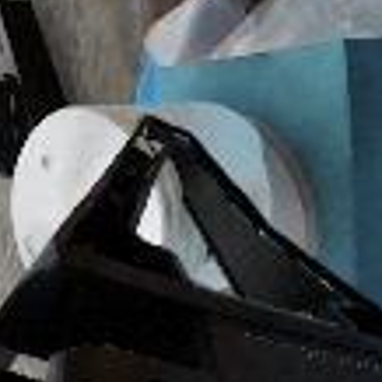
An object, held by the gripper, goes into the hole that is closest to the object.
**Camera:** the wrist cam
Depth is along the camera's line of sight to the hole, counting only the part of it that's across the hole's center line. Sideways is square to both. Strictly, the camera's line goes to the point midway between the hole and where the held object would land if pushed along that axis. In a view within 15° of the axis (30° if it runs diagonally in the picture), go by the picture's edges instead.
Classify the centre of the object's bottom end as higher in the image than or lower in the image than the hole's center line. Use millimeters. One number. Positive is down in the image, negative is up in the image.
-10.2

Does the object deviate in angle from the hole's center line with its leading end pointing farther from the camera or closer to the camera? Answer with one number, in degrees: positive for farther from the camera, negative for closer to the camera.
17

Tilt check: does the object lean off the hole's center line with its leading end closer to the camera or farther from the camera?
farther

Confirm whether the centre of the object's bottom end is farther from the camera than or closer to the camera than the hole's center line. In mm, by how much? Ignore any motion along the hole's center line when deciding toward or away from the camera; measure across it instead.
farther, 1.3 mm

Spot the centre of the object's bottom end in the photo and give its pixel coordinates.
(200, 196)

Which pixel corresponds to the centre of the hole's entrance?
(238, 225)

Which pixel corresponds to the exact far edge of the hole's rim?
(185, 232)

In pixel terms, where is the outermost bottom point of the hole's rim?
(253, 320)

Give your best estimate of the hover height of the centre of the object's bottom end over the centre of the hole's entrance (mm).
10.3 mm

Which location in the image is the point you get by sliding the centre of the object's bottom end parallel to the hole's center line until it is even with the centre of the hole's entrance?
(229, 191)
